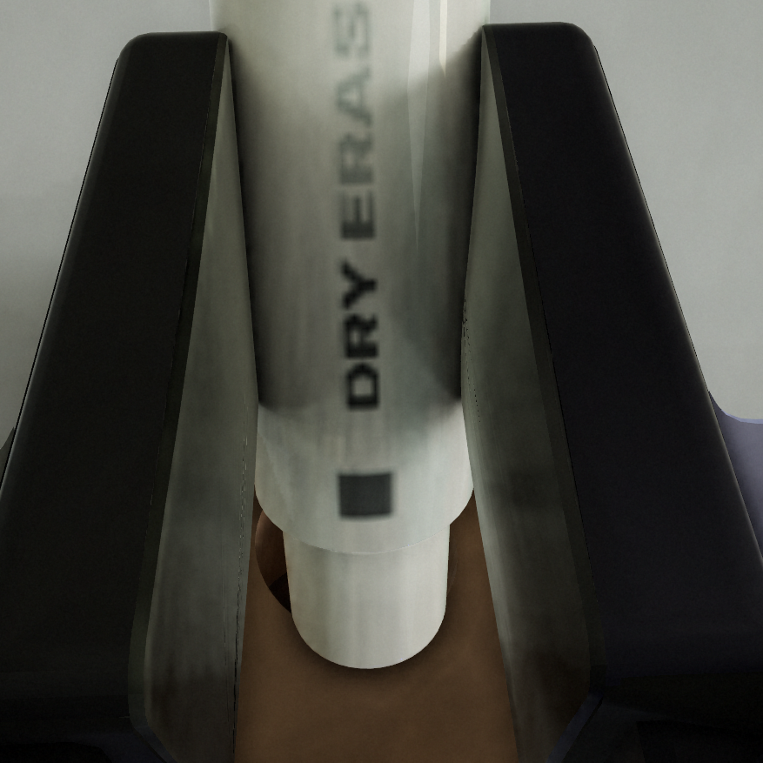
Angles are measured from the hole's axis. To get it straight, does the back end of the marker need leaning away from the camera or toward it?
Toward the camera
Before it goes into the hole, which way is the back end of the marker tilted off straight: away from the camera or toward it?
The back end is tilted 9° away from the camera.
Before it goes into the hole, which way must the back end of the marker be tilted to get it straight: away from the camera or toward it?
The back end must be tilted 9° toward the camera.
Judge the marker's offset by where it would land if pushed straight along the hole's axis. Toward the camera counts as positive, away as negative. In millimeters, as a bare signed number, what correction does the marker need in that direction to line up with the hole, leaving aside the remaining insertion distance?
-10
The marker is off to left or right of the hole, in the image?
Right
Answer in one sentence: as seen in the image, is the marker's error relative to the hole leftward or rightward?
Its error is rightward.
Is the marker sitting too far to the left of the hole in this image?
No
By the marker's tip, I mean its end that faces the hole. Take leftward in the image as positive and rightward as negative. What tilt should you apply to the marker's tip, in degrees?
10°
